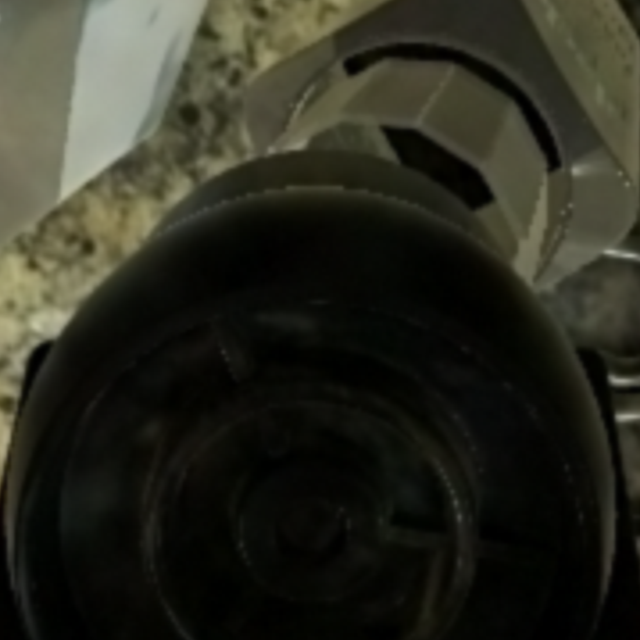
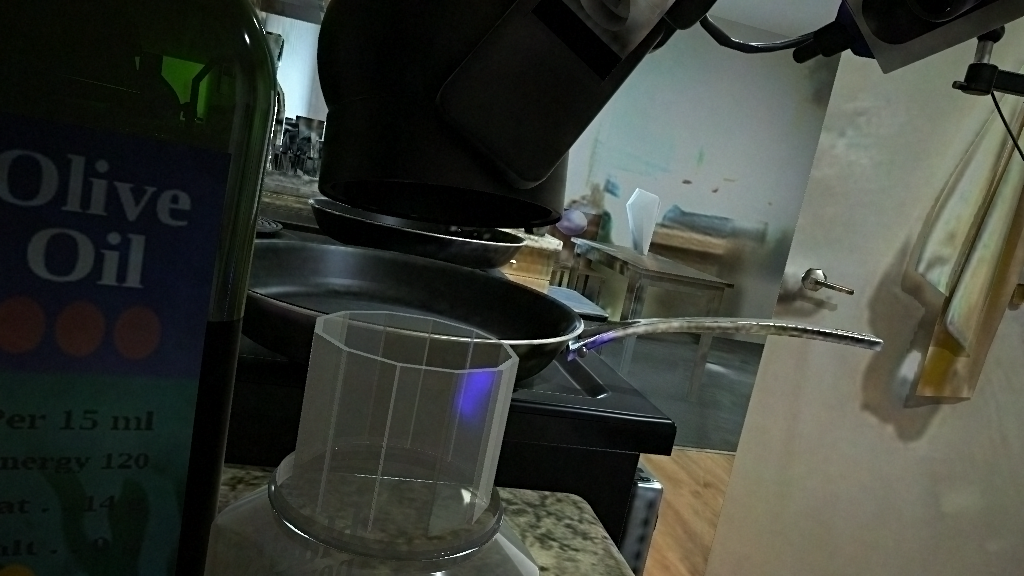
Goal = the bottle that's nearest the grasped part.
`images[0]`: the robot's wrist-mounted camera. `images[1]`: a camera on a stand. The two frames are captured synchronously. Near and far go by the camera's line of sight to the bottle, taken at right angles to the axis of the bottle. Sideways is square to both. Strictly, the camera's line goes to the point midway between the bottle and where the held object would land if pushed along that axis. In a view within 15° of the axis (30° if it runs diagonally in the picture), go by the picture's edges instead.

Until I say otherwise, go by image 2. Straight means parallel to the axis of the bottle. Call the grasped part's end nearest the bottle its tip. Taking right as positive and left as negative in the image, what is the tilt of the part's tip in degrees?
4°
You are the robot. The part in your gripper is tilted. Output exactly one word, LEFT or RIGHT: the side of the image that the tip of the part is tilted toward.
RIGHT
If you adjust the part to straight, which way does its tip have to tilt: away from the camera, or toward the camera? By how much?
Away from the camera, 13 degrees
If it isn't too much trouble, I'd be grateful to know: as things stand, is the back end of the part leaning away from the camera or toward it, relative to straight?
Away
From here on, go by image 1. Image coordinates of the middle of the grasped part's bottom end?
(321, 351)
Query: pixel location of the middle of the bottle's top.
(375, 260)
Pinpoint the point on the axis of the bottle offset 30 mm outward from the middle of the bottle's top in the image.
(316, 366)
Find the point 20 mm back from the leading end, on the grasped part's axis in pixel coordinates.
(315, 443)
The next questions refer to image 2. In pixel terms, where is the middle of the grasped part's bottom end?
(442, 208)
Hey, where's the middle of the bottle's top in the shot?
(418, 338)
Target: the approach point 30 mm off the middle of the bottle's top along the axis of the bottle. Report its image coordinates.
(445, 190)
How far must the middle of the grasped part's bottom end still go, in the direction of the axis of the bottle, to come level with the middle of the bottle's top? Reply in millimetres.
26.6 mm
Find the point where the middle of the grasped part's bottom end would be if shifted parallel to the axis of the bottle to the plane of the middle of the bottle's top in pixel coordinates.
(418, 338)
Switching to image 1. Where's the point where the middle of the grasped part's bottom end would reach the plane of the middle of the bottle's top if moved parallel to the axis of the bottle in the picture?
(373, 260)
